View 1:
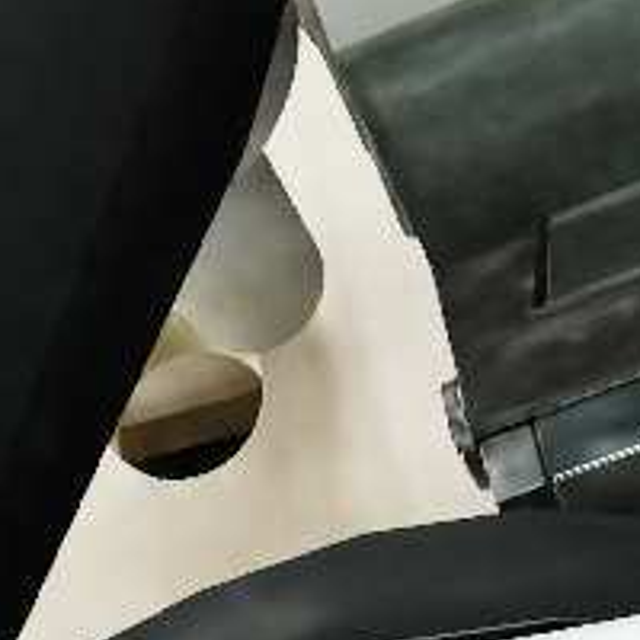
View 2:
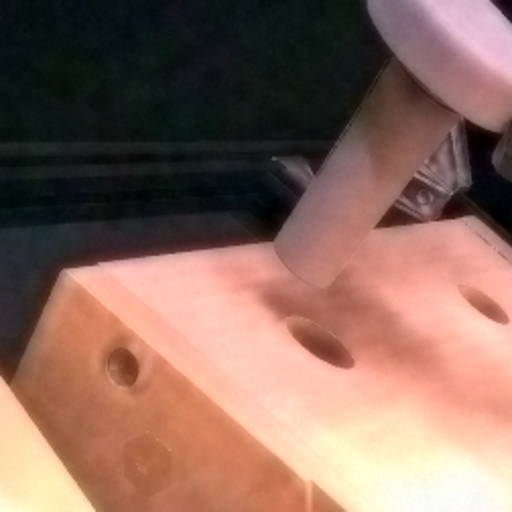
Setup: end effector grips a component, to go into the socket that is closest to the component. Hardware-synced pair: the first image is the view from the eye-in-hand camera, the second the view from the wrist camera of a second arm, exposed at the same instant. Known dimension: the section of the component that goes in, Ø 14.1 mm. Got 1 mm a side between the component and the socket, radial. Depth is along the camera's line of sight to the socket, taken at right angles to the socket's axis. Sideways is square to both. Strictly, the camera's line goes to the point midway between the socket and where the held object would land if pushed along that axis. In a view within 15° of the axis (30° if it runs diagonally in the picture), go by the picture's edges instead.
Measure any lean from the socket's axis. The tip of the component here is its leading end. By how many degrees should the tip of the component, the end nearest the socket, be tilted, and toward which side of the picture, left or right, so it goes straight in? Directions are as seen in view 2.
5° to the right

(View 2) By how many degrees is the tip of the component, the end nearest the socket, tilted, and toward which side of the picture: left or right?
5° to the left

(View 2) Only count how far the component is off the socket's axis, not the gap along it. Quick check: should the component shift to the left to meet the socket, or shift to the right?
It should shift to the right.

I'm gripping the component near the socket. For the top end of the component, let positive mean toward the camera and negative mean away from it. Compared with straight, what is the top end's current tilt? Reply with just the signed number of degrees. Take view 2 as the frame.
5
